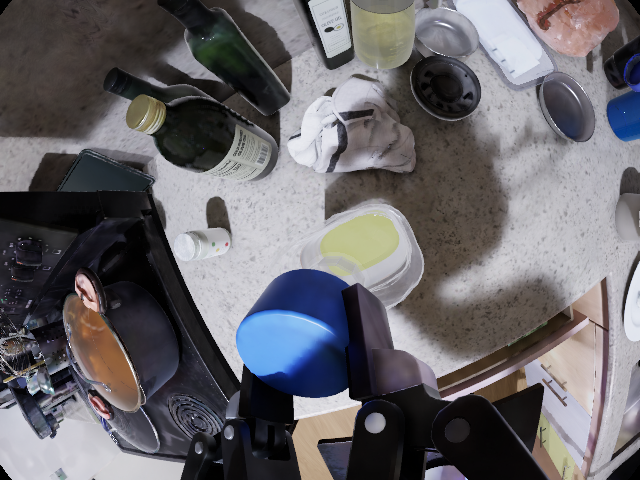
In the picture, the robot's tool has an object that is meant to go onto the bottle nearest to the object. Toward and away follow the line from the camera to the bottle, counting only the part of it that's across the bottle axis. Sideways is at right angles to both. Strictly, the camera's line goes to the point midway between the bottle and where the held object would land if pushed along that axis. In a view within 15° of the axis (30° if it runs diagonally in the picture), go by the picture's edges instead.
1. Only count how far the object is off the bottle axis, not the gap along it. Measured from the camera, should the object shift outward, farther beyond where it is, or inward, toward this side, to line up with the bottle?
Outward

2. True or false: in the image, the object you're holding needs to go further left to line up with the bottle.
False

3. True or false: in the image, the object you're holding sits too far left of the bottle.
True

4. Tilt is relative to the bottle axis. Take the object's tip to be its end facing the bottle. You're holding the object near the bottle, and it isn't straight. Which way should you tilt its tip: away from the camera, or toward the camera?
away

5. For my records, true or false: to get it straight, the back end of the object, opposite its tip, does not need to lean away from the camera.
True

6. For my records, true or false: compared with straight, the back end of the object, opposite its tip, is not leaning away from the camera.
False
